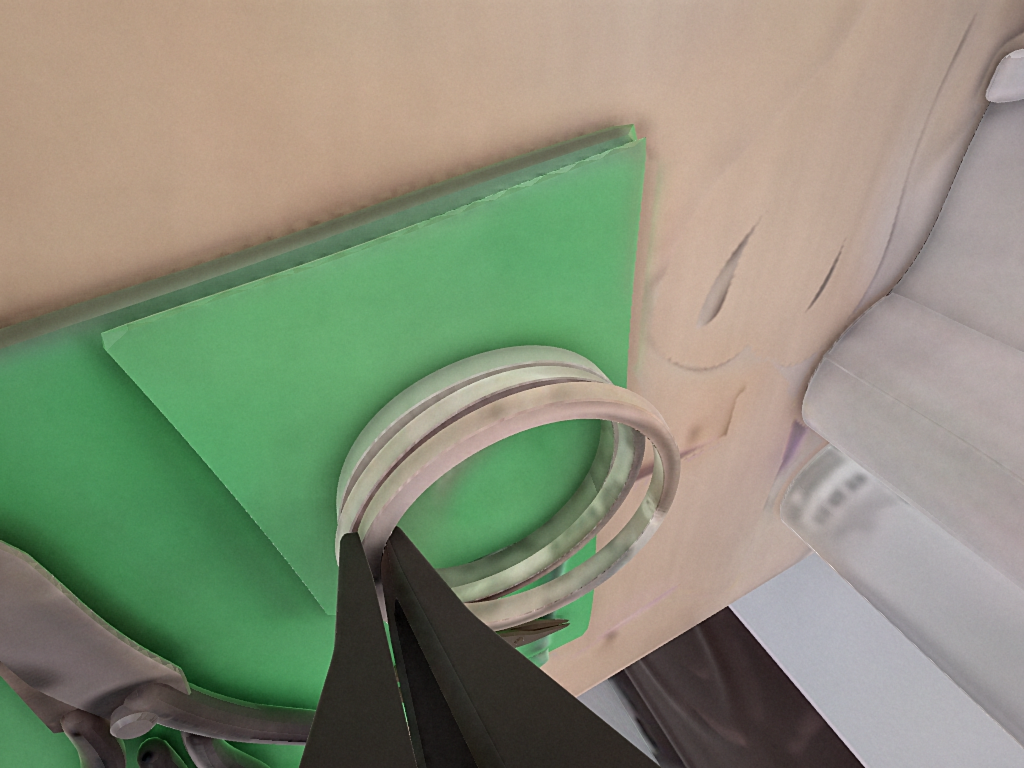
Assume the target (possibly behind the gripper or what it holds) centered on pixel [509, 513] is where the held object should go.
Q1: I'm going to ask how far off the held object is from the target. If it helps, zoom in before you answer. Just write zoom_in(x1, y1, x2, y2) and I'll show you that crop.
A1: zoom_in(280, 220, 800, 740)
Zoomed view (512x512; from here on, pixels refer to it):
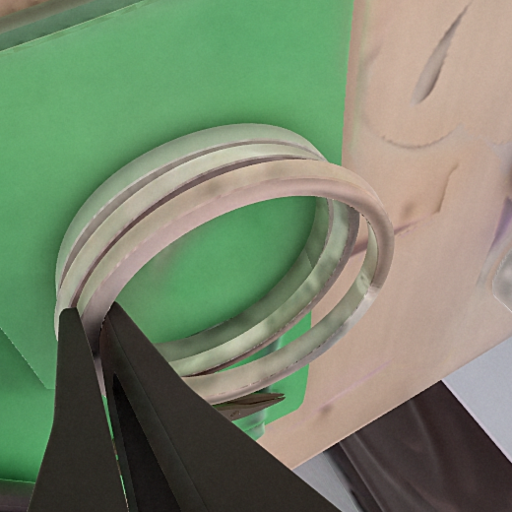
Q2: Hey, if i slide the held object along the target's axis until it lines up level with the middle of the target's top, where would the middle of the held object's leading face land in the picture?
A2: (237, 282)
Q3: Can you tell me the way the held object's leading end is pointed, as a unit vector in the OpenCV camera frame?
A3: [-0.37, -0.60, 0.70]
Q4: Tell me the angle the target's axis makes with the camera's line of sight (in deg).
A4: 56.0°
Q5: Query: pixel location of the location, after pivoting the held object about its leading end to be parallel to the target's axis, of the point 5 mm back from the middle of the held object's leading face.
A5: (252, 306)
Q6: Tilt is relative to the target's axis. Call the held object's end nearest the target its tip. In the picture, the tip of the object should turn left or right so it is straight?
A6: left
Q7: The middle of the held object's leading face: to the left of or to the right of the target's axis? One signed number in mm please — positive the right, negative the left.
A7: 3.4
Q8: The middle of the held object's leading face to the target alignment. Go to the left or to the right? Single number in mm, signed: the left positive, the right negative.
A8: 3.4
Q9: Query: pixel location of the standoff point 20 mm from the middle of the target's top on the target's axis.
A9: (262, 348)
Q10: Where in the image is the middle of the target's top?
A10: (226, 288)
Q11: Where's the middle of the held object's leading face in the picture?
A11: (243, 291)
